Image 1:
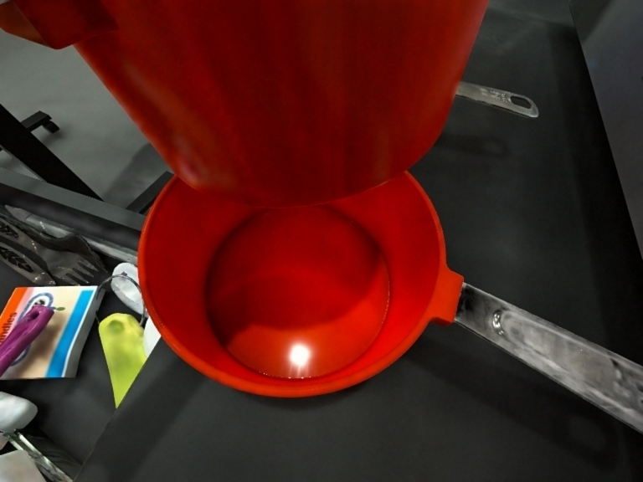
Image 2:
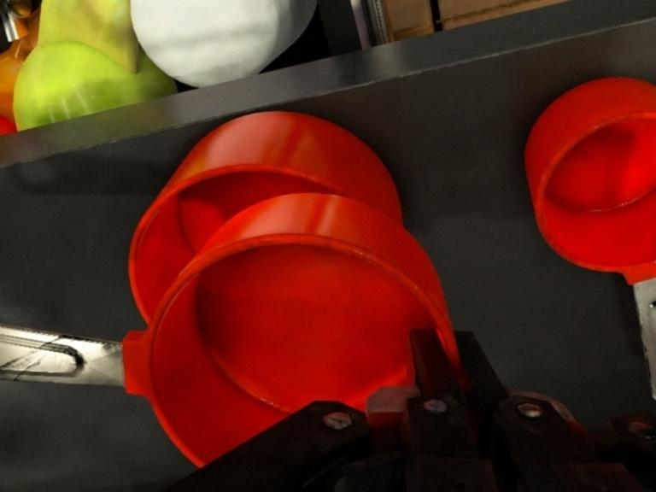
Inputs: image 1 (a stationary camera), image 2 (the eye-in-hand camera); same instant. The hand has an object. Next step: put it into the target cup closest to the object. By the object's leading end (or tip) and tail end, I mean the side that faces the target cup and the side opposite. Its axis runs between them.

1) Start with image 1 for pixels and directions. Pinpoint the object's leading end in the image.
(301, 109)
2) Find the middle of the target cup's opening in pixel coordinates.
(298, 225)
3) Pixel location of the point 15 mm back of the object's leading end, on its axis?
(290, 41)
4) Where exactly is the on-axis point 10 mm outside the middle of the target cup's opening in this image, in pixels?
(297, 205)
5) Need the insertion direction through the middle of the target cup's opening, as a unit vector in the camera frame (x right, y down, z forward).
[-0.06, 0.49, 0.87]
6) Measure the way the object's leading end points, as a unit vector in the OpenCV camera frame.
[0.10, 0.57, 0.82]
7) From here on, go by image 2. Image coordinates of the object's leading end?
(315, 312)
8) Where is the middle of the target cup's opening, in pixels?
(267, 291)
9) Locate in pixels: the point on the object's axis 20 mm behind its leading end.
(306, 351)
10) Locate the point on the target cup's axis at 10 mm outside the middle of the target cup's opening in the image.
(261, 311)
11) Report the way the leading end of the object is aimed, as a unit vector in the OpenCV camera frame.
[0.09, -0.38, 0.92]
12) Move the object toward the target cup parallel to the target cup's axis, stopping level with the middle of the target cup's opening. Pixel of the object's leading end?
(323, 264)
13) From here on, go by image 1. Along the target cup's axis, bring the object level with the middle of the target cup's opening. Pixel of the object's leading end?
(301, 171)
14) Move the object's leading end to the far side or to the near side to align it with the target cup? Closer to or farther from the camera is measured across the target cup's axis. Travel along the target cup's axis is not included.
near side
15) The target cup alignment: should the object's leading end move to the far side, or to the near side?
near side
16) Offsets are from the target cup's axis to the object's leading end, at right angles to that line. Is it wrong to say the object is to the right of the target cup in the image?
No
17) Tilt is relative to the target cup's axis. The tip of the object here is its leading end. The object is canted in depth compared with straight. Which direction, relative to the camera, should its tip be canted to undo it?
Away from the camera
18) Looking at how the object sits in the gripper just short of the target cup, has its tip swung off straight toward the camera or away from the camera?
Its tip has swung 6° toward the camera.
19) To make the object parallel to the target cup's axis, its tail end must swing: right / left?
right
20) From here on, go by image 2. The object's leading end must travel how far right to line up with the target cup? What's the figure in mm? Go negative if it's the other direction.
-15
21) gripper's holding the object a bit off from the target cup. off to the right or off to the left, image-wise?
to the right
